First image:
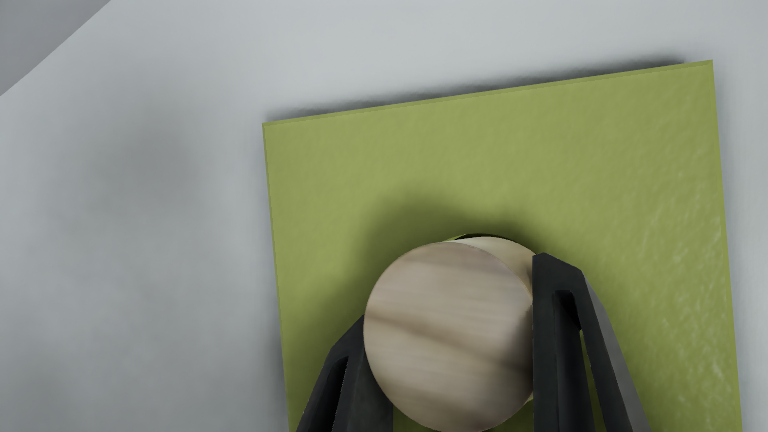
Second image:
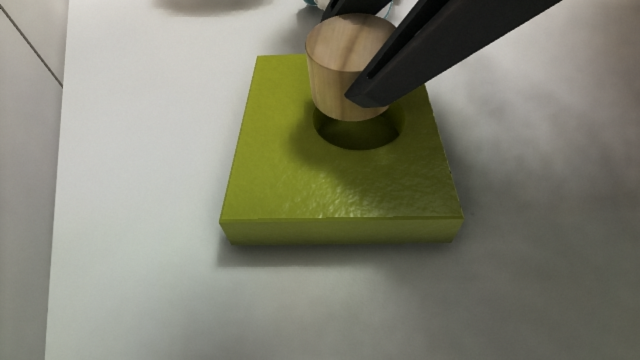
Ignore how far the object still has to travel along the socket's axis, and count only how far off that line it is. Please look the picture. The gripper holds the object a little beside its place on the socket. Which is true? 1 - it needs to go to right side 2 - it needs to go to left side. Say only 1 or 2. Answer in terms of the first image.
2
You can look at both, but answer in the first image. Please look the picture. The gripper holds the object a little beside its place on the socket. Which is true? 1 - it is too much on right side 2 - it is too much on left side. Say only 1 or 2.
1
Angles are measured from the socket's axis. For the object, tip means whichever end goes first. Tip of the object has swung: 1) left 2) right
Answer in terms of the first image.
2
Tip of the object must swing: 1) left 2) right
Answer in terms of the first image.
1
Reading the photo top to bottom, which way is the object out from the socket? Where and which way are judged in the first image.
Toward the top
